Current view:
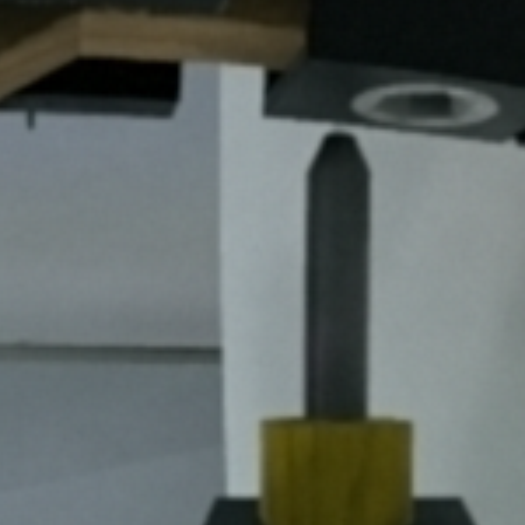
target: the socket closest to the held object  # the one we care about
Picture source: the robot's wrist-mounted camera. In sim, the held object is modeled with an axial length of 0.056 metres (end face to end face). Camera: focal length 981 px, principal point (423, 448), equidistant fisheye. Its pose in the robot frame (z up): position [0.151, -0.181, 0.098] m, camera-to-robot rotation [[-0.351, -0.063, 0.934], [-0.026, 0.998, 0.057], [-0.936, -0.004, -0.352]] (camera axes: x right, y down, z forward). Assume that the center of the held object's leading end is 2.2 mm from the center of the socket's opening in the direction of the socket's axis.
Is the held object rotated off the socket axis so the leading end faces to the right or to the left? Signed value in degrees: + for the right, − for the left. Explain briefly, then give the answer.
Leading end at (339, 133)
30 mm back along its center line: (335, 438)
If it were straight, that would be at (329, 438)
The difference has a component of 5.6 px to the right
At about 10.3 px/mm, that's 5.6 / 10.3 = 0.5 mm
Its tail end leans asin(0.5 / 30) = 1° that way, so its leading end points to the left
So: -1
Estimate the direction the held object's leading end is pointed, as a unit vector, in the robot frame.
[-0.01, -1.00, 0.02]
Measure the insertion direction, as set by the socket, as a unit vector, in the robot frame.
[0.00, -1.00, 0.00]
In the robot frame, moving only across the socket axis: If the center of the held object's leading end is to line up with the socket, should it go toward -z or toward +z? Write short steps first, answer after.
Move to the right ≈ 8.2 mm, along [-0.30, 0.00, -0.95]
Move away from the viewer ≈ -3.0 mm, along [0.95, 0.00, -0.30]
z: 8.2 × -0.95 + -3.0 × -0.3 = -6.9 mm
So: -z
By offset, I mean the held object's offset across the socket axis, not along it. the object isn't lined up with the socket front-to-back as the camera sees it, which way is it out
back, away from the camera
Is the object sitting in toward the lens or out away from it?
out
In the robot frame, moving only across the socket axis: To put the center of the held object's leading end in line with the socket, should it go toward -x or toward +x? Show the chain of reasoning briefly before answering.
Move to the right ≈ 8.2 mm, along [-0.30, 0.00, -0.95]
Move away from the viewer ≈ -3.0 mm, along [0.95, 0.00, -0.30]
x: 8.2 × -0.3 + -3.0 × 0.95 = -5.3 mm
So: -x
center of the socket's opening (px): (424, 106)
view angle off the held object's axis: 76 deg
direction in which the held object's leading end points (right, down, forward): [0.01, -1.00, -0.08]
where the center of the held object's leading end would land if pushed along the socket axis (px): (340, 112)
